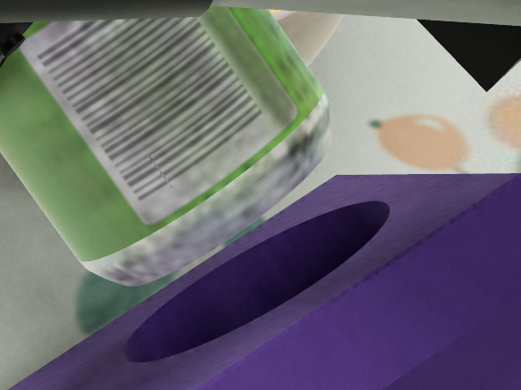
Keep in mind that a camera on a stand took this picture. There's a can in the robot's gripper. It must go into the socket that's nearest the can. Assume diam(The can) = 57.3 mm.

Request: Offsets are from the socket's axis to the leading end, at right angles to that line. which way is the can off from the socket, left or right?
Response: right

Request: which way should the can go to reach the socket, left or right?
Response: left

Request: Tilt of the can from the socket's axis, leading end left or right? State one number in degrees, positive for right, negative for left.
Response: 5.3

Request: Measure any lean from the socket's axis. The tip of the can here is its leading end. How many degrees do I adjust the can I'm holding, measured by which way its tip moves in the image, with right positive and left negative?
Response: -5.3°

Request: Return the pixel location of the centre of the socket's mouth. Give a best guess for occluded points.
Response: [255, 280]

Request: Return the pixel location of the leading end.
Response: [227, 212]

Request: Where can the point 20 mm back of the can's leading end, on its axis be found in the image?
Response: [168, 128]

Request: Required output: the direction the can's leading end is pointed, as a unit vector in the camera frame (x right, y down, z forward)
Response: [0.56, 0.80, 0.22]

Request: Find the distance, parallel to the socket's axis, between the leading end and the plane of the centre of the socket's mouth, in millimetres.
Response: 14.9 mm

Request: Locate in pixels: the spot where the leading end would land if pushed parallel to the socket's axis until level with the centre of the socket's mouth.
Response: [264, 277]
